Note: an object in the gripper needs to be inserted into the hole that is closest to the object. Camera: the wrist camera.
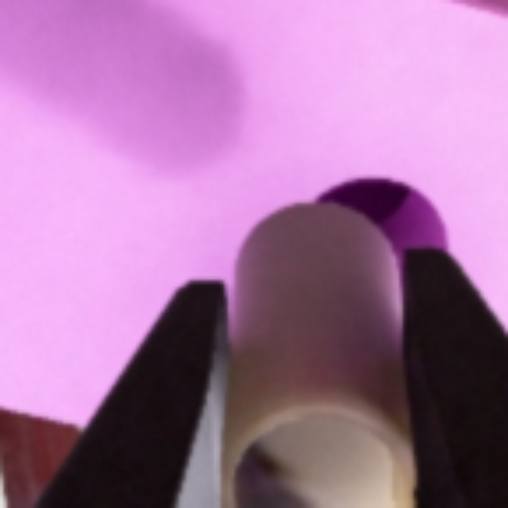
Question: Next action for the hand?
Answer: Tilt the object's rear end 6° right and 2° farther from the camera, pivoting on its leading end. Move the object 5 mm right and 7 mm farther from the camera. Then push it straight in.
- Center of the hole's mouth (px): [368, 251]
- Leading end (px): [315, 275]
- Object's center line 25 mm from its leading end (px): [317, 473]
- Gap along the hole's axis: 13 mm
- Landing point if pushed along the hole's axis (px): [298, 196]
